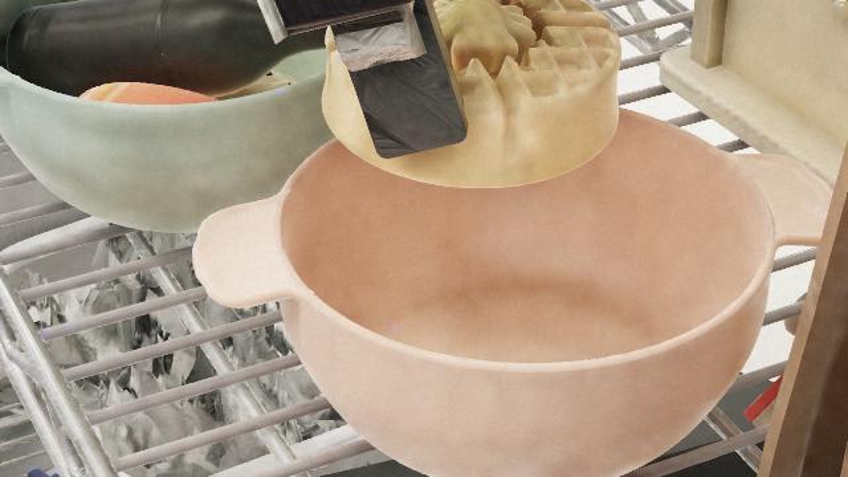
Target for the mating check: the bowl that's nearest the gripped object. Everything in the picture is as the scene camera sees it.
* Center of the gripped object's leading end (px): (469, 114)
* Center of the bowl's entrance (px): (522, 216)
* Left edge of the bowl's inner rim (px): (281, 211)
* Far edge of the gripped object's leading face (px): (472, 44)
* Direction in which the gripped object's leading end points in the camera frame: [-0.03, 0.83, 0.55]
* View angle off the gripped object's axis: 60°
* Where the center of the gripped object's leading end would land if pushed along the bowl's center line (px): (469, 154)

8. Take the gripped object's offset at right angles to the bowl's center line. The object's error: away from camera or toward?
Away from the camera.

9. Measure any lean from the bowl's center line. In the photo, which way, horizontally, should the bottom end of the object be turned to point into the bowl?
Right

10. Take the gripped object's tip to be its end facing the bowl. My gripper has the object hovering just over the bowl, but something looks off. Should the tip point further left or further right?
Further right.
